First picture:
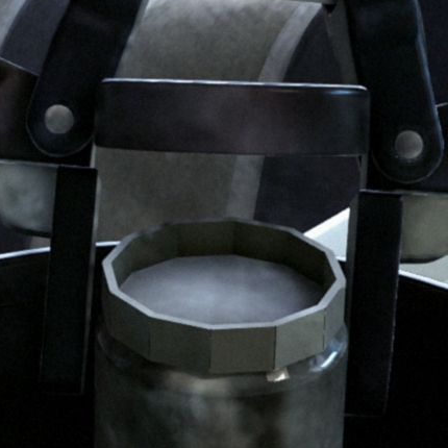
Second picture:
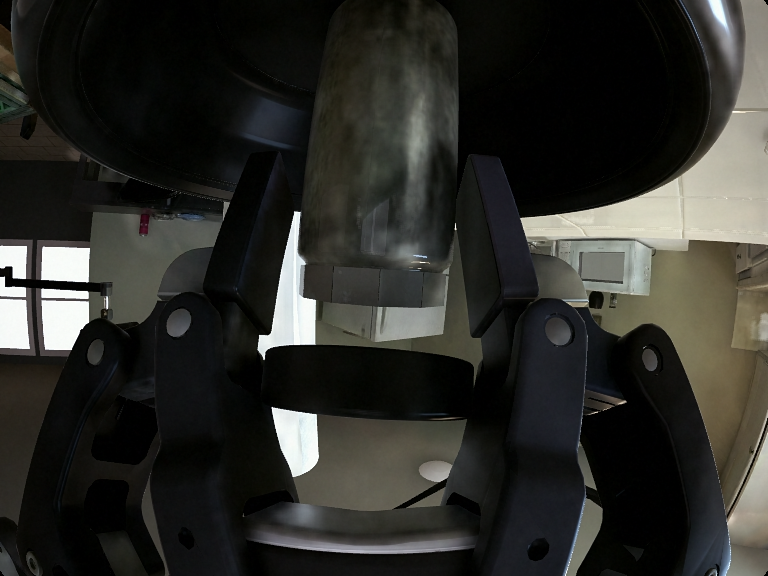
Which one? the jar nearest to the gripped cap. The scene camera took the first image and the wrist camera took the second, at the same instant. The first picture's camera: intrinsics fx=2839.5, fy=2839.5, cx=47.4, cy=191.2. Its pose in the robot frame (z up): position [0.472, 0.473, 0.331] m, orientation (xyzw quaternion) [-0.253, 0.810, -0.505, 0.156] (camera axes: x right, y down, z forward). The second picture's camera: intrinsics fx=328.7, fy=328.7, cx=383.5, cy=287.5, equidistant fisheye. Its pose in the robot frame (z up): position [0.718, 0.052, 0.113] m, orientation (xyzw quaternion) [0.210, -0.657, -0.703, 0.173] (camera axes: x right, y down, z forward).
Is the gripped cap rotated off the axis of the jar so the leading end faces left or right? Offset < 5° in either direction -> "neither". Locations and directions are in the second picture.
neither
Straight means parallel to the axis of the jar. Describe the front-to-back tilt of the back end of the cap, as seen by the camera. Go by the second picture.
Leaning toward the camera
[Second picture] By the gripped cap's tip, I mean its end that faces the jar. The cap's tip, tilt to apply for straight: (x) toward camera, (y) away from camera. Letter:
x
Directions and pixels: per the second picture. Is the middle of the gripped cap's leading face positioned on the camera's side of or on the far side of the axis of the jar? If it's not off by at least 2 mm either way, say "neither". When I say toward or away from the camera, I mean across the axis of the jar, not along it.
camera's side
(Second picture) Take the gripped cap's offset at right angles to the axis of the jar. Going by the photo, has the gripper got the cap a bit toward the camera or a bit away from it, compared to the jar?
A bit toward the camera, 17.8 mm.
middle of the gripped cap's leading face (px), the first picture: (230, 150)
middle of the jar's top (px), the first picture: (223, 270)
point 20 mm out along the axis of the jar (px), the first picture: (227, 157)
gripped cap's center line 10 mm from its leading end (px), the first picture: (232, 88)
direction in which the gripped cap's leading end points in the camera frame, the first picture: [-0.03, 1.00, 0.05]
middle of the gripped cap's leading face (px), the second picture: (369, 364)
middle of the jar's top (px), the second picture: (372, 298)
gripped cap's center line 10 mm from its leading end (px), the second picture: (366, 410)
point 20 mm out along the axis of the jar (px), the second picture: (367, 371)
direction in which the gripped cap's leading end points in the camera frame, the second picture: [0.06, -0.93, 0.35]
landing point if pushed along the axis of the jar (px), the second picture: (373, 305)
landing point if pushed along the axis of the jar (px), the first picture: (228, 220)
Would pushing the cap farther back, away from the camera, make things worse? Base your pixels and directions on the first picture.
Yes
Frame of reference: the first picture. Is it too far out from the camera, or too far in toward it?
Too far out from the camera, 17.8 mm.
